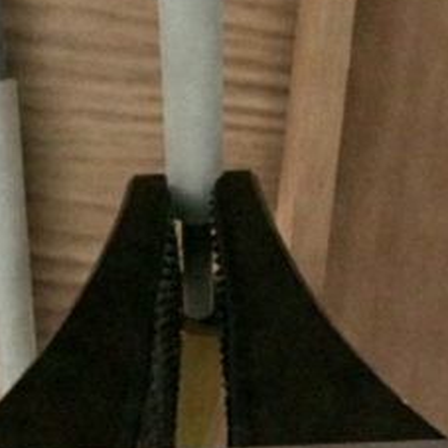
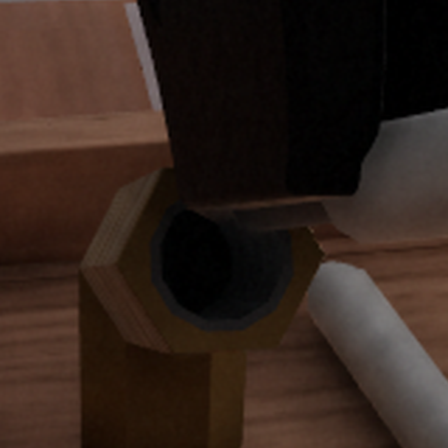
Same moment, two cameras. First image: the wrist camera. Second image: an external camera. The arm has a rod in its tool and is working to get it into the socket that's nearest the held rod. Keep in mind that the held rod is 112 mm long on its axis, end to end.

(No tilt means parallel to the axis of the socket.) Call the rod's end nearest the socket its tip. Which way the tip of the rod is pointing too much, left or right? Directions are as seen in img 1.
It points too much to the right.

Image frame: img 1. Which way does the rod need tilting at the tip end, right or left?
Left

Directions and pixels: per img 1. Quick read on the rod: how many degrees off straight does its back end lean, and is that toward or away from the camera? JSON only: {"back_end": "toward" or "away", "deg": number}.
{"back_end": "toward", "deg": 3.1}

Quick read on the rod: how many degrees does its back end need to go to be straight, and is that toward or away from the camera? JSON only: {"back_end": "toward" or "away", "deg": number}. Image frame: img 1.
{"back_end": "away", "deg": 3.1}

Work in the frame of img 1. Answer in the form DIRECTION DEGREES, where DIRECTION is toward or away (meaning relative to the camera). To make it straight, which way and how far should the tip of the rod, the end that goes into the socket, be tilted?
toward 3.1

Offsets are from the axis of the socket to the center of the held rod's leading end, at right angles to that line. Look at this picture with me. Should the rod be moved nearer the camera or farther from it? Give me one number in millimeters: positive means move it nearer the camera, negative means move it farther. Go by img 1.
-5 mm

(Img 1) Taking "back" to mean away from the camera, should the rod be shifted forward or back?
back

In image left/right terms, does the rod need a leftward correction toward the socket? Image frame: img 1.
No

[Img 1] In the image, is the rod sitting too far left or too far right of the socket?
Left
